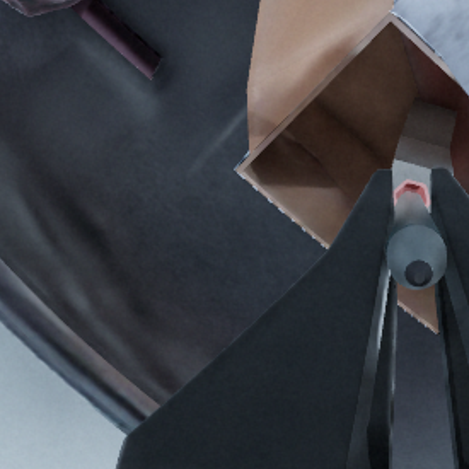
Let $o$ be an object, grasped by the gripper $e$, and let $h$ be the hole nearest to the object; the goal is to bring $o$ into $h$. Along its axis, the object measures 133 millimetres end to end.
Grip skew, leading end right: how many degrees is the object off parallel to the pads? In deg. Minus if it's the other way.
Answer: 0
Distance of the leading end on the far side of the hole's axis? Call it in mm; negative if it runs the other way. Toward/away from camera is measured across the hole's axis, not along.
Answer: -2.4
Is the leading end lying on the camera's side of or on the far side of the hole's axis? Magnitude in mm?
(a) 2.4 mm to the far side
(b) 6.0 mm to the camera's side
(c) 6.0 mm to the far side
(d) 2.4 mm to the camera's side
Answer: d
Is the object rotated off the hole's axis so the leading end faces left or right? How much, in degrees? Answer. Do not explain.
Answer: 1° left
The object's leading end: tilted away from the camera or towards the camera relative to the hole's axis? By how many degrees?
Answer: 13° away
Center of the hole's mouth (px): [411, 198]
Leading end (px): [409, 203]
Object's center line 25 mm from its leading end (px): [410, 209]
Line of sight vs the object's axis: 4°
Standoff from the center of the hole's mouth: 15.2 mm
